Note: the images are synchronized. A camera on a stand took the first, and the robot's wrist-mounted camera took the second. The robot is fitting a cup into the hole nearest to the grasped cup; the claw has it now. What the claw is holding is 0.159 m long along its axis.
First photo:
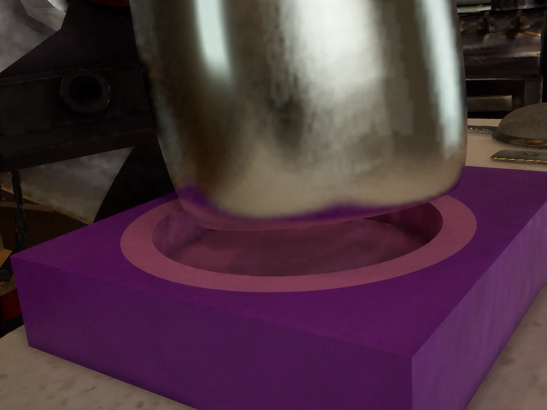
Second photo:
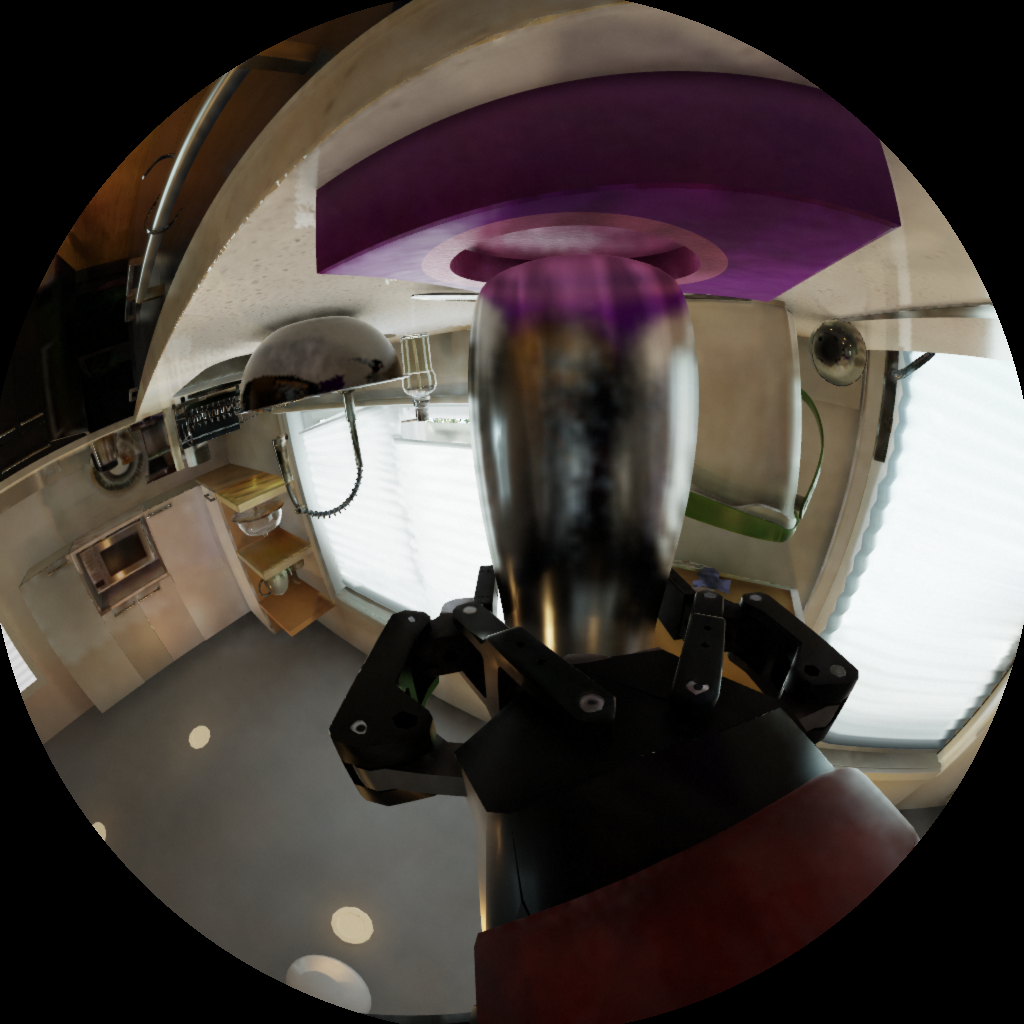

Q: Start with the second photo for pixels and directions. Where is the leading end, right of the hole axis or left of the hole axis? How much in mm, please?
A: Right, 0.8 mm

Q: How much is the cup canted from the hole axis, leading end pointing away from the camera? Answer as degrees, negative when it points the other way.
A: 9

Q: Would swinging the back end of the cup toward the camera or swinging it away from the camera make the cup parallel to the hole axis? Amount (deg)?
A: Away, 9°

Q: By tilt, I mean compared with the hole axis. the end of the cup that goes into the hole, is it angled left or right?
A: left

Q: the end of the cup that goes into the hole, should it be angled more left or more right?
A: right

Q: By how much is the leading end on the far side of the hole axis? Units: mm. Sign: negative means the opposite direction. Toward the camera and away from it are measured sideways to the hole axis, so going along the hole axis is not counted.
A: 12.3

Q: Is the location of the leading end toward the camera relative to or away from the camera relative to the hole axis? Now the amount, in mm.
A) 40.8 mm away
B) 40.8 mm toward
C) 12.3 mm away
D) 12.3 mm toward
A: C
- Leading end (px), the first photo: x=323, y=200
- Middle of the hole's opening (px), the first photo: x=295, y=219
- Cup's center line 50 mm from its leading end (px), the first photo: x=298, y=25
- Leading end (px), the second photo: x=580, y=292
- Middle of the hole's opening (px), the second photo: x=576, y=265
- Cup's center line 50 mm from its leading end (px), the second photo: x=587, y=418
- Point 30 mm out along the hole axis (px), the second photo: x=580, y=346
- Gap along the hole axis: 8.1 mm
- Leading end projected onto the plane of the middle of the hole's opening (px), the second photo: x=579, y=272
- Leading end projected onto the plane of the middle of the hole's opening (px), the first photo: x=325, y=227

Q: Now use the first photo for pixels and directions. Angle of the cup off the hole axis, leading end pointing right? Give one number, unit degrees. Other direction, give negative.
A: 5

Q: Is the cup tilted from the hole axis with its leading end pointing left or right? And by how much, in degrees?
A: Right, 5°
